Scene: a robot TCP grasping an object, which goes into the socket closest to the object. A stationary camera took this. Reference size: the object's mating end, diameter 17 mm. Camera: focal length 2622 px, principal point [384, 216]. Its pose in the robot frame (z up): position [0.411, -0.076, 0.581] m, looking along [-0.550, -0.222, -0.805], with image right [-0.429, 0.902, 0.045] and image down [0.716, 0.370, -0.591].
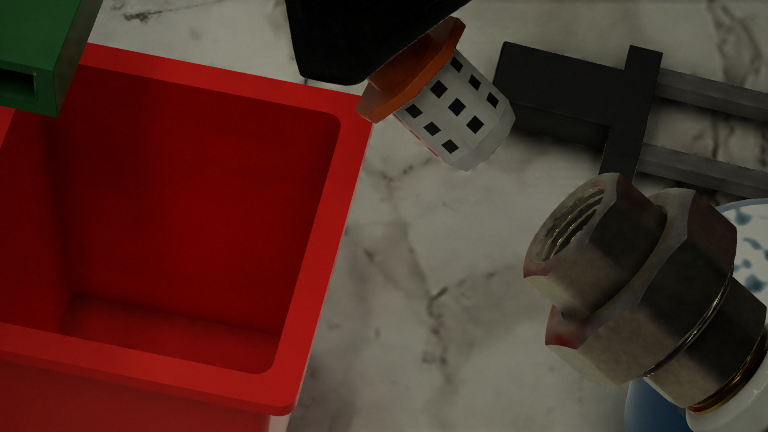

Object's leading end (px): [487, 143]
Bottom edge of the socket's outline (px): [535, 259]
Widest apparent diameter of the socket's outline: 97 px
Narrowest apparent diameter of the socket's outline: 29 px
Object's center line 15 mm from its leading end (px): [434, 91]
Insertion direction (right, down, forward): [0.74, 0.63, 0.25]
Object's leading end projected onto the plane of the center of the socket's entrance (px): [570, 216]
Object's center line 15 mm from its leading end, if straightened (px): [430, 94]
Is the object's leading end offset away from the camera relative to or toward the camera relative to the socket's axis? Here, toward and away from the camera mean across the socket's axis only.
Away
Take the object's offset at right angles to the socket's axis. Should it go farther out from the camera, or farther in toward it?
Farther in toward the camera, 1.2 mm.
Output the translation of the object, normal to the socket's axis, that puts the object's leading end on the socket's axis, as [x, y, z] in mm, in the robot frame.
[1.7, 0.1, 0.2]
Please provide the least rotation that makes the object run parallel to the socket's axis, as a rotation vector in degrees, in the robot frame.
[3, 1, 1]
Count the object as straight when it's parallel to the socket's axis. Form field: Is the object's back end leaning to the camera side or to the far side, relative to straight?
The back end leans 1.9° to the camera side.
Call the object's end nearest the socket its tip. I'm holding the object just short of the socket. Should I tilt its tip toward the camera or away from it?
Toward the camera.
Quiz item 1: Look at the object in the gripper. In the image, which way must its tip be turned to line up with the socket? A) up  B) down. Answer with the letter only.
A
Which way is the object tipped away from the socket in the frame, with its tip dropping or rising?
dropping
